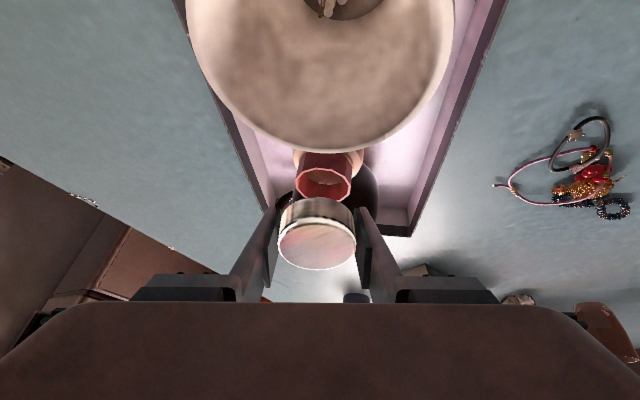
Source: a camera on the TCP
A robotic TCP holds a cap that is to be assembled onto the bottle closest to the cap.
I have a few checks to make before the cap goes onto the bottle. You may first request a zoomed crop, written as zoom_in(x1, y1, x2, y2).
zoom_in(230, 110, 390, 270)
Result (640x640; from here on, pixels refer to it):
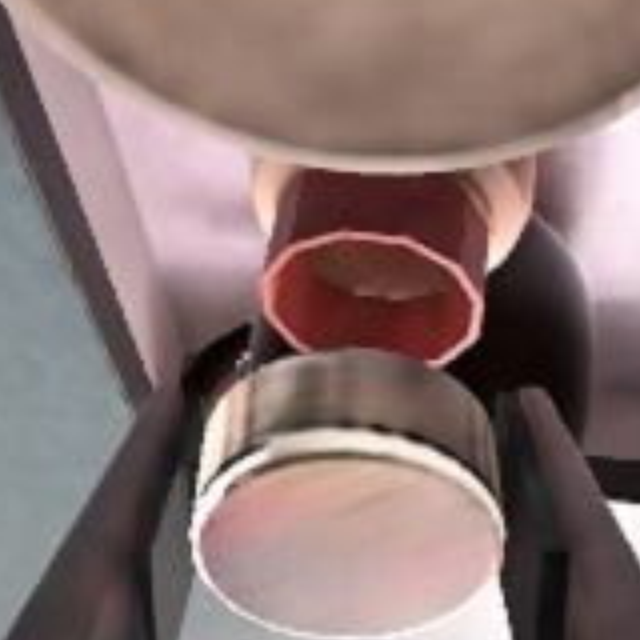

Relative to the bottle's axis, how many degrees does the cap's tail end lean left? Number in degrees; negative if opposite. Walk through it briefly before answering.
Leading end at (349, 448)
10 mm back along its center line: (349, 503)
If it were straight, that would be at (340, 510)
The difference has a component of 7.7 px right
At about 7.34 px/mm, that's 7.7 / 7.34 = 1.0 mm
Its tail end leans asin(1.0 / 10) = 6° that way, so its leading end points left
So: -6

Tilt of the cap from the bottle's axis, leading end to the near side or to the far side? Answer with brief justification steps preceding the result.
If it were straight, the cap would be seen about 59° from end-on
It's seen about 48° from end-on
Its tail end leans 59 - 48 = 11° to the near side, so its leading end points to the far side
So: far side
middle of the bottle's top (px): (370, 308)
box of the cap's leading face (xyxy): [205, 342, 494, 537]
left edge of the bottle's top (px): (259, 290)
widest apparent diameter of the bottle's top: 222 px
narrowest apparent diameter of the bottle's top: 137 px
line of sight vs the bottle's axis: 52°
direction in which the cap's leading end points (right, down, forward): [0.01, -0.69, 0.73]
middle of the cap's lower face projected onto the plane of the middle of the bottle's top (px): (372, 306)
